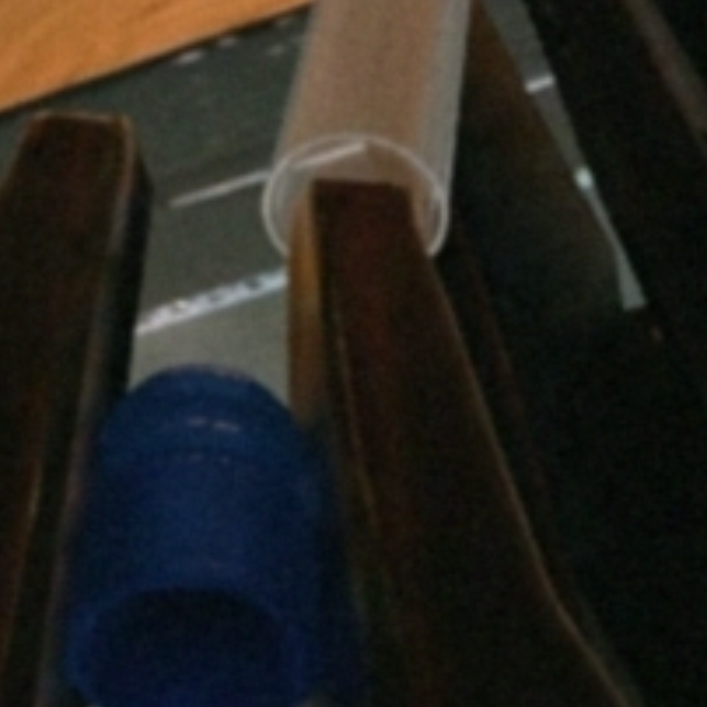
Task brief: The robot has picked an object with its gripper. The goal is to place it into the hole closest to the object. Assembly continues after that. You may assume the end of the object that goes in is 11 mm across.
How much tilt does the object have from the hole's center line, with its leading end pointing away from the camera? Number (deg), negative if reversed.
-4

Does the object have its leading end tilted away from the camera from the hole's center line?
No

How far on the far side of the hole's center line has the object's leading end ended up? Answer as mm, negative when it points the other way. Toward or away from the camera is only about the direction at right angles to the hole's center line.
-1

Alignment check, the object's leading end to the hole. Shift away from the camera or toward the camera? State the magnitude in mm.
1 mm away

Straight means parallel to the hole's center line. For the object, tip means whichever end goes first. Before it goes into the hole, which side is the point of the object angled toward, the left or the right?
It's angled toward the left.

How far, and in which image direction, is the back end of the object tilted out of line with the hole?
8° to the right

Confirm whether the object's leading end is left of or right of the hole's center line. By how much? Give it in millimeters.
6 mm left

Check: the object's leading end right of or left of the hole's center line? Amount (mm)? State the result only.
6 mm left

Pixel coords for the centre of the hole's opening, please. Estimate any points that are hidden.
(353, 212)

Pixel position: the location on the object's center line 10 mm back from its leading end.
(196, 559)

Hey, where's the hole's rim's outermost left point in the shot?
(268, 194)

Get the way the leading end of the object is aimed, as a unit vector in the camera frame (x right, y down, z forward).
[0.10, -0.62, 0.78]

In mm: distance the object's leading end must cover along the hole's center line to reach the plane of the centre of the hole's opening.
26 mm

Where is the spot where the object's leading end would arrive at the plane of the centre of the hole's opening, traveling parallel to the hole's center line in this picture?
(265, 175)
